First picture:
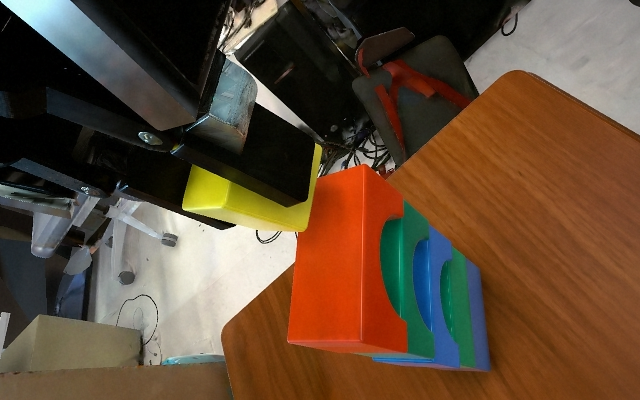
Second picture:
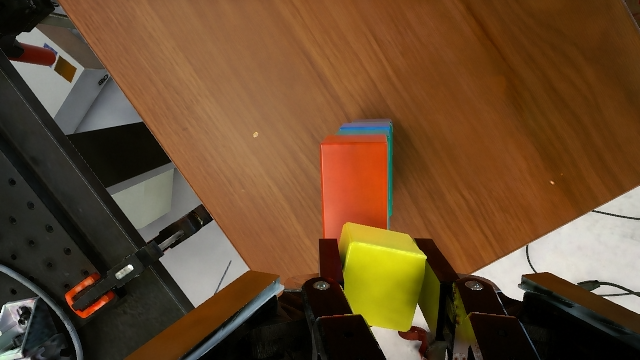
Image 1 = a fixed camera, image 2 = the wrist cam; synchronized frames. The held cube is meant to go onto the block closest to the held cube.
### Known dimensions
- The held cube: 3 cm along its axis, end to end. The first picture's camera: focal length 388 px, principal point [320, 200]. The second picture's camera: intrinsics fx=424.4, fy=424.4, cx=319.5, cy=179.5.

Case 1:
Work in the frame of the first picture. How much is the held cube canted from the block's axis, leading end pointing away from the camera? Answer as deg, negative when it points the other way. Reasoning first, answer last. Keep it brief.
If it were straight, the held cube would be seen about 50° from end-on
It's seen about 56° from end-on
Its rear end leans 56 - 50 = 6° further from the camera, so its leading end points nearer to the camera
Answer: -6
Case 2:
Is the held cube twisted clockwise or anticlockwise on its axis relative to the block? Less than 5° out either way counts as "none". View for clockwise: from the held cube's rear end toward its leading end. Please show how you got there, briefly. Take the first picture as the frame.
Across its leading end, its midline runs from [280, 232] to [297, 150]
Matched to the block, that would run from [287, 231] to [290, 153]
So it's rolled about 15° clockwise
Answer: clockwise
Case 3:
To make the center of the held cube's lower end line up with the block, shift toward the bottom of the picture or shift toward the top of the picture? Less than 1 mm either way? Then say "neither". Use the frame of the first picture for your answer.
down
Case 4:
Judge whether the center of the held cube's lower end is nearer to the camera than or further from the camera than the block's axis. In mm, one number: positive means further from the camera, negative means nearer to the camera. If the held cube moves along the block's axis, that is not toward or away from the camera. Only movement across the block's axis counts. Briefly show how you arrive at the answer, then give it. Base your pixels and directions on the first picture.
The first picture: leading end at [289, 190], block at [326, 249]
The second picture: leading end at [369, 260], block at [354, 209]
Let g be the gap along the axis, d the offset away from the first picture's camera, and s the offset downward in the first picture
s ≈ -11.3 mm
In the first picture it looks 20.3 mm out along the axis: 0.66 g + 0.75 d + 0.05 s = 20.3
In the second picture it looks 10.2 mm across the axis (right is positive): 0.93 d + 0.36 s = 10.2
Solving: g = 14.2 mm, d = 15.3 mm
Answer: 15.3
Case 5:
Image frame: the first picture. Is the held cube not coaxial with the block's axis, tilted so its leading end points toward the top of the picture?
yes
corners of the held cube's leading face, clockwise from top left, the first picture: [274, 155], [324, 145], [307, 233], [257, 230]
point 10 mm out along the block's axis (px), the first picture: [308, 240]
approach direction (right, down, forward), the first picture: [0.60, 0.38, 0.70]
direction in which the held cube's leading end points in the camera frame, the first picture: [0.73, 0.27, 0.63]
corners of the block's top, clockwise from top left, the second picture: [318, 142], [387, 141], [388, 273], [323, 272]
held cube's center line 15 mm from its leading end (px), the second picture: [375, 273]
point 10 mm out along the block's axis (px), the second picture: [353, 216]
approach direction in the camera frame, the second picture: [0.13, -0.22, 0.97]
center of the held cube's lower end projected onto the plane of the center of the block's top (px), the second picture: [370, 247]
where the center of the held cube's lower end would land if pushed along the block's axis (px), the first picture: [314, 206]
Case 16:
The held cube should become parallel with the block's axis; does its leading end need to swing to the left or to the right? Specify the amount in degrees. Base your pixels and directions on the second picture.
9° right
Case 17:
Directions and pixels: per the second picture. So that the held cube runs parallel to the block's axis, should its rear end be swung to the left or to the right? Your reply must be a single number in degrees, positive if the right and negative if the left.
-9
